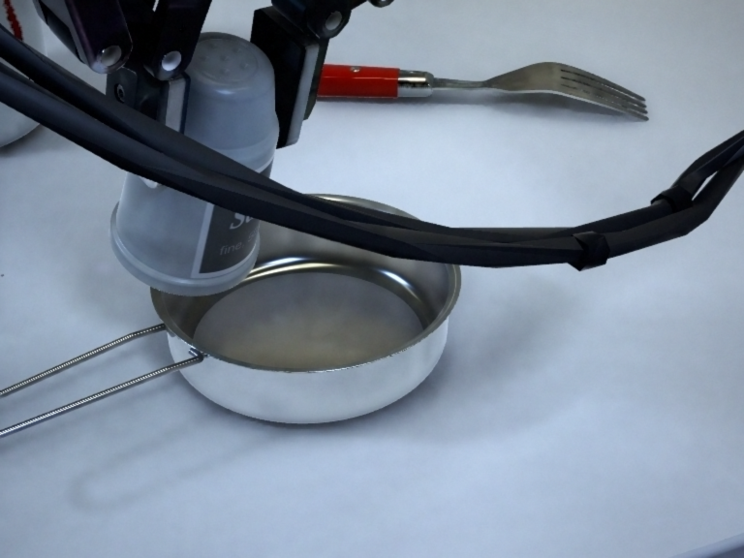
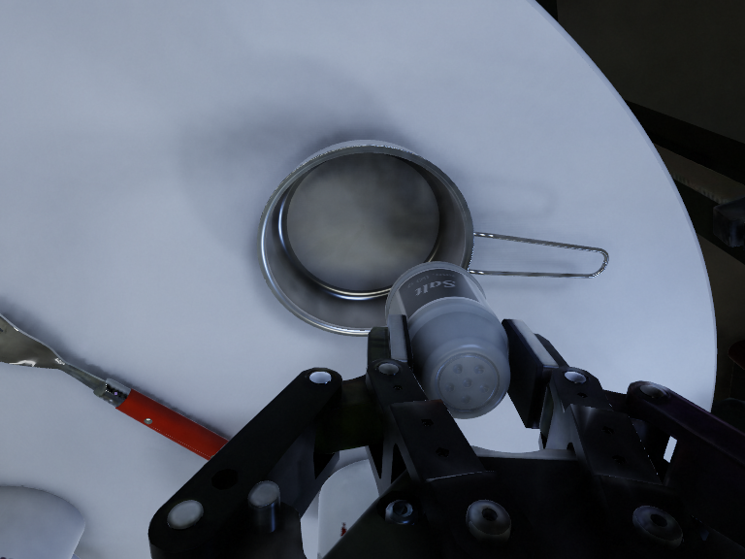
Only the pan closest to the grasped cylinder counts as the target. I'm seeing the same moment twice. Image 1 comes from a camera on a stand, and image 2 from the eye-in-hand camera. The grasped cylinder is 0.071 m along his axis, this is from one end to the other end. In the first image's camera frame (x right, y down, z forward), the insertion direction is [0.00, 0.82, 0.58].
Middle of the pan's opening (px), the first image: (306, 273)
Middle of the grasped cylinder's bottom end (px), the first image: (183, 242)
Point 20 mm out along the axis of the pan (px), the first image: (304, 220)
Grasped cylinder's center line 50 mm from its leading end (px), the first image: (211, 119)
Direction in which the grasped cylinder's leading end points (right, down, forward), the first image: [-0.26, 0.67, 0.70]
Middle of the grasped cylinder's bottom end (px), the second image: (435, 309)
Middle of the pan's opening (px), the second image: (367, 253)
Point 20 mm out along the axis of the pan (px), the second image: (370, 276)
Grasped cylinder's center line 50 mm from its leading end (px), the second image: (454, 354)
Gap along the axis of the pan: 15 mm
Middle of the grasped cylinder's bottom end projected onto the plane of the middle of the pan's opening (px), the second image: (429, 291)
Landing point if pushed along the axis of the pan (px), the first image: (187, 282)
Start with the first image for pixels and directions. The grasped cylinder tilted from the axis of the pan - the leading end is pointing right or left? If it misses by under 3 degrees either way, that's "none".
Left
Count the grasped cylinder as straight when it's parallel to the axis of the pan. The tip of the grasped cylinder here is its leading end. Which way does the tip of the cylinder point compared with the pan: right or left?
Left
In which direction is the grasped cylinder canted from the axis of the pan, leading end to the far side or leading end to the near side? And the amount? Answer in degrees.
Far side, 13 degrees
